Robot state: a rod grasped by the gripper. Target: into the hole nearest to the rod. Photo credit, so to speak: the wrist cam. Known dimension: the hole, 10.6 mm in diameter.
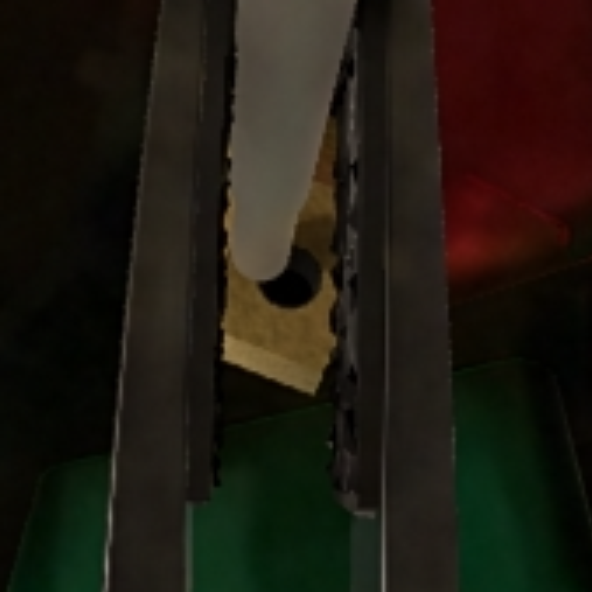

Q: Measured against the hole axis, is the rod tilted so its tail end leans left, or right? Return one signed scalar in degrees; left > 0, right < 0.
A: 0
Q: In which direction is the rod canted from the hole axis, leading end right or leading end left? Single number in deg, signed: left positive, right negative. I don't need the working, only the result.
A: 0
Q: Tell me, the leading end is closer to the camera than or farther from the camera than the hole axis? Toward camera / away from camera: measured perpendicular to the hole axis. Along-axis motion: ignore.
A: Farther
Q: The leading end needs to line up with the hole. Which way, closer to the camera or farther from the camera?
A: Closer
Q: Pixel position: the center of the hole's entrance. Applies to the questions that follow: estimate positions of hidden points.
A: (289, 277)
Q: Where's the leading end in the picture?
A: (259, 254)
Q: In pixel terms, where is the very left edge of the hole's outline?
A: (259, 271)
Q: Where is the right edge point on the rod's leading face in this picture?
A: (288, 259)
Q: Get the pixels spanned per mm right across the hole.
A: 5.7
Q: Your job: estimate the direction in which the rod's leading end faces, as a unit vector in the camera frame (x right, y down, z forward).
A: [-0.12, 0.30, 0.95]
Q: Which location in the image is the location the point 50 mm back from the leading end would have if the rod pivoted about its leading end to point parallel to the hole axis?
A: (273, 150)
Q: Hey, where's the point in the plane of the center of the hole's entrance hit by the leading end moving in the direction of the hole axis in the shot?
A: (259, 258)
